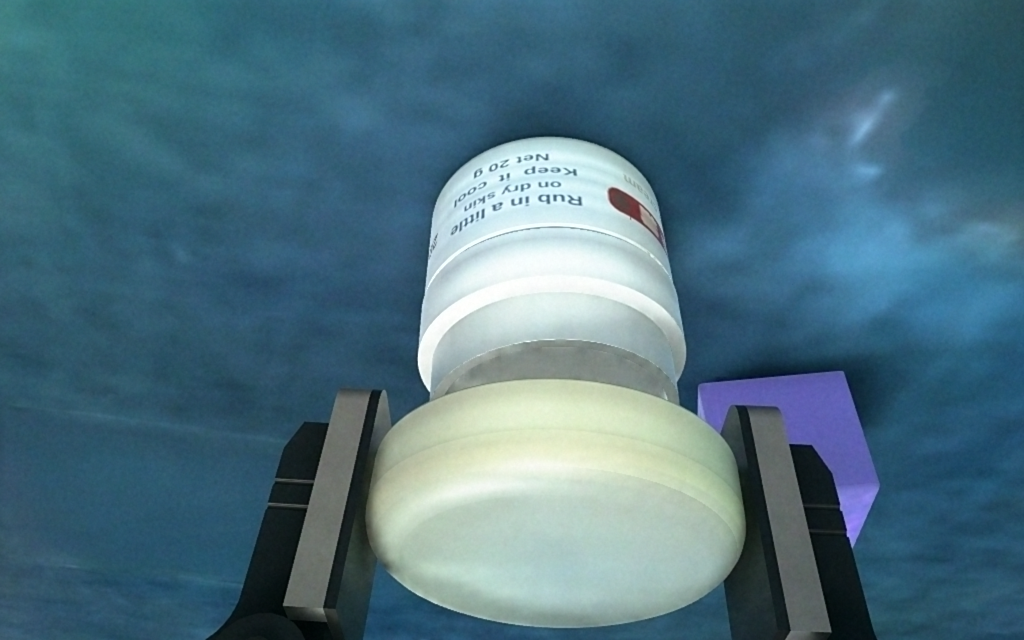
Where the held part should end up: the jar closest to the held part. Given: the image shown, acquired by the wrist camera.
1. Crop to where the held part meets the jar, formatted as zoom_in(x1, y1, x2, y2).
zoom_in(250, 50, 830, 630)
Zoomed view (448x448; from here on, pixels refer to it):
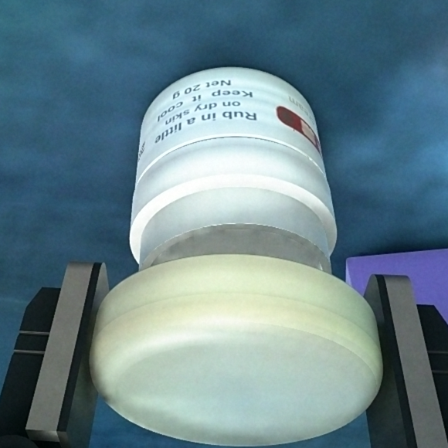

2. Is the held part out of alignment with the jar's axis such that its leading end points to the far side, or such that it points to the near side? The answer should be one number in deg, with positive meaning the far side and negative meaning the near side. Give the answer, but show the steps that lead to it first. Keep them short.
Leading end at [234, 333]
10 mm back along its center line: [233, 380]
If it were straight, that would be at [236, 380]
The difference has a component of 0.3 px to the near side
At about 2.27 px/mm, that's 0.3 / 2.27 = 0.1 mm
Its tail end leans asin(0.1 / 10) = 1° that way, so its leading end points to the far side
=> +1

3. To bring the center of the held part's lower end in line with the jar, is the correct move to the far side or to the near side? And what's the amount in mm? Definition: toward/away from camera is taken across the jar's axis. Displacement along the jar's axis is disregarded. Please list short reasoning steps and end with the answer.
Leading end at [234, 333], jar at [234, 283]
Gap along the axis ≈ 18.0 mm
Pushed straight on, it lands at [231, 259]
Its miss has a component of 23.7 px to the near side
Scale that way ≈ 2.51 px/mm
Offset = 23.7 / 2.51 = 9.4 mm
=> Far side, 9.4 mm

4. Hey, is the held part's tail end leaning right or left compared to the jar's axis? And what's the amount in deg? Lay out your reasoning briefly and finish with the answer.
Leading end at [234, 333]
10 mm back along its center line: [233, 380]
If it were straight, that would be at [236, 380]
The difference has a component of 2.9 px left
At about 5.27 px/mm, that's 2.9 / 5.27 = 0.6 mm
Its tail end leans asin(0.6 / 10) = 3° that way, so its leading end points right
=> Left, 3°
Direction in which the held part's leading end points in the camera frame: [0.05, -0.76, 0.64]
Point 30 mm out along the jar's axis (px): [240, 410]
